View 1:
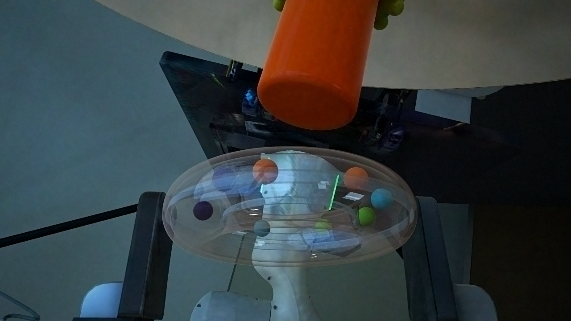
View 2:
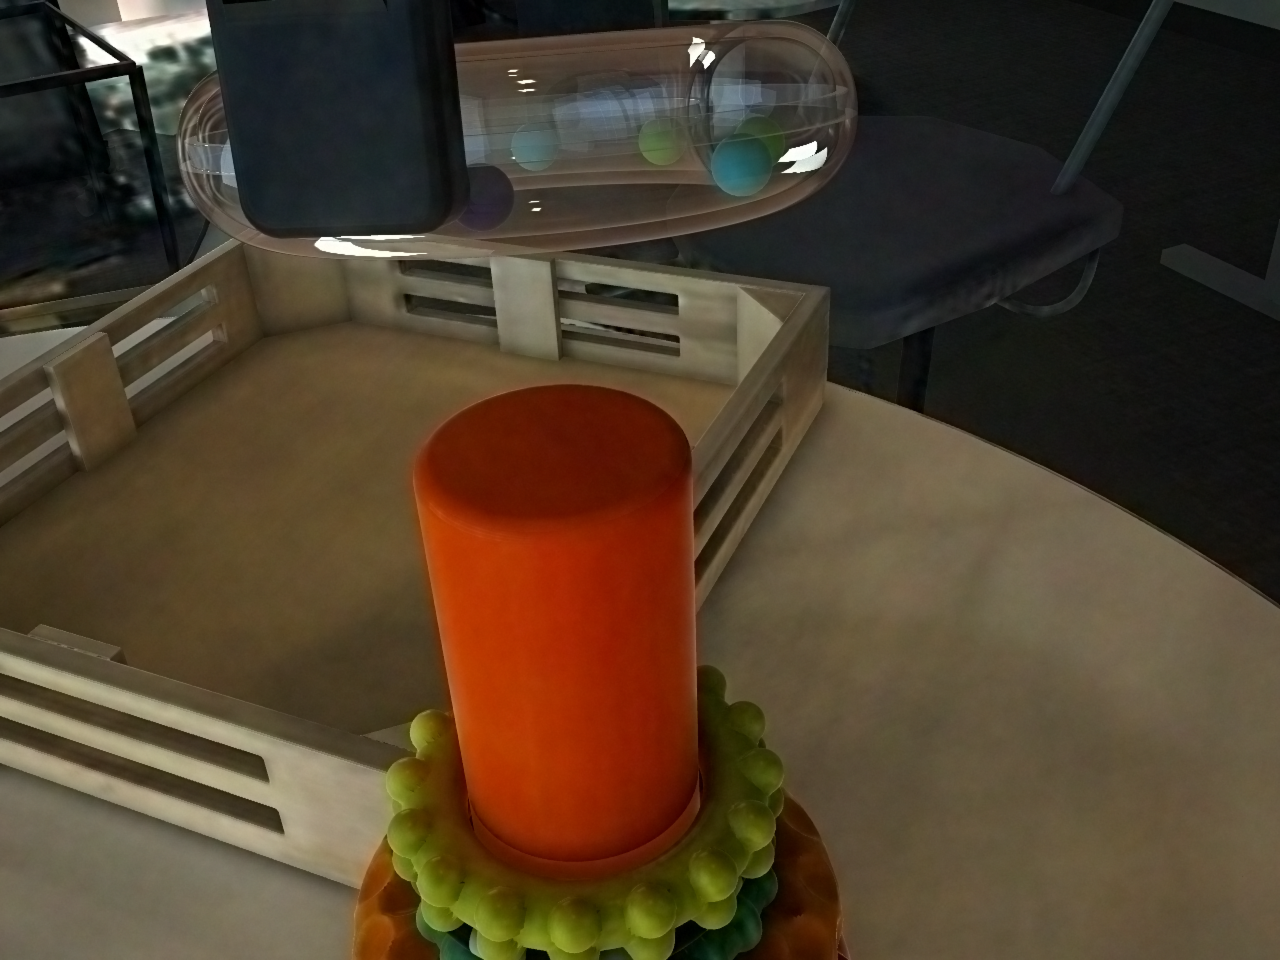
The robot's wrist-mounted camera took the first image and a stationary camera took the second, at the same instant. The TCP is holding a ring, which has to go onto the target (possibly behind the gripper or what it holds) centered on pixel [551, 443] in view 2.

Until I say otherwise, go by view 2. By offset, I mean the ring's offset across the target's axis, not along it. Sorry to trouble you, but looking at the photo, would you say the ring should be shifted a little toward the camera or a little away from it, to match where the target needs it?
toward
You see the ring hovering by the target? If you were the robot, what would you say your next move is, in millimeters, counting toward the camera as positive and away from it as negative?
+2.3 mm
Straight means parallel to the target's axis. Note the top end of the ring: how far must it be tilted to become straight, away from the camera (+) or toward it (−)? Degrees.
-15°
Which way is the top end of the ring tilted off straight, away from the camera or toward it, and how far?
Away from the camera, 15 degrees
